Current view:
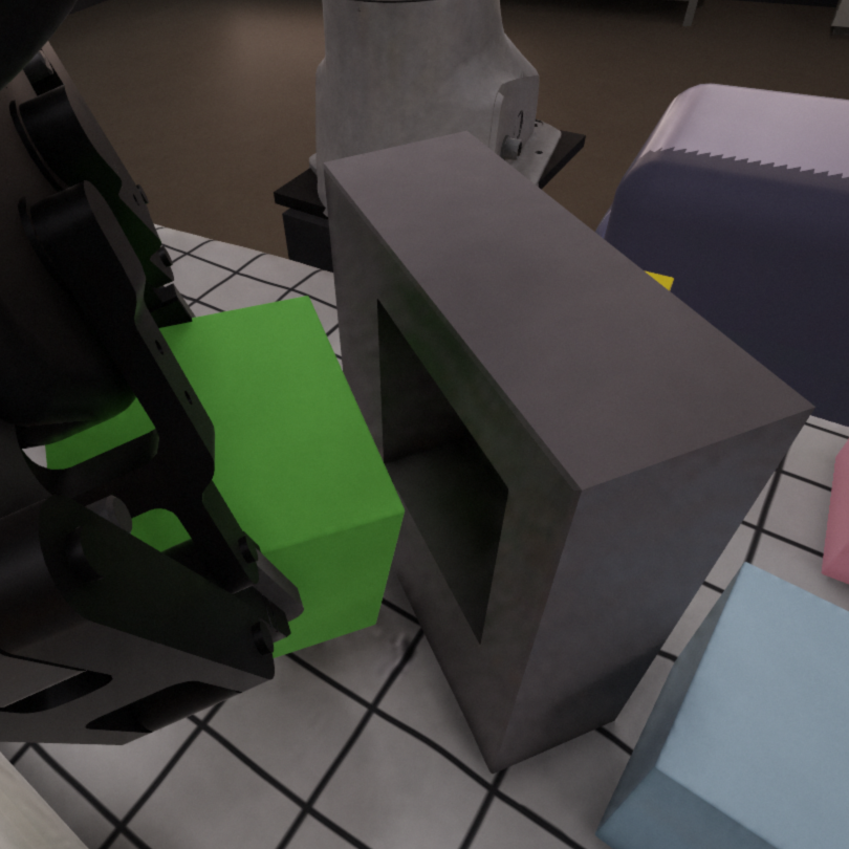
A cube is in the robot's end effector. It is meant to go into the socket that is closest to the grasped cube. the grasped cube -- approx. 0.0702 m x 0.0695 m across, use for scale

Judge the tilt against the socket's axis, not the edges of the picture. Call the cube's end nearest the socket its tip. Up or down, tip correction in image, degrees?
Up 3°
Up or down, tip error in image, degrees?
Down 3°
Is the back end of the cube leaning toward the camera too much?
Yes
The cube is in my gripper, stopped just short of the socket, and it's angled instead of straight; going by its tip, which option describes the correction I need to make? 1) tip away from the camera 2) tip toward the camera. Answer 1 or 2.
2
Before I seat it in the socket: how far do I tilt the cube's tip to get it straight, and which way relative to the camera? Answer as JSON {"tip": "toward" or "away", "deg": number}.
{"tip": "toward", "deg": 3}
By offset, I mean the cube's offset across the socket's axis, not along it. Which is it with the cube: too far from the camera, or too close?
Too far from the camera, 5.0 mm.
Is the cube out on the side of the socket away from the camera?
Yes
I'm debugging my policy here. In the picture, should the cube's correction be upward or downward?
Downward
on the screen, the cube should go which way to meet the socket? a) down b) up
a
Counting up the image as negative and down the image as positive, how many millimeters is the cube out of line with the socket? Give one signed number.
-9.2 mm
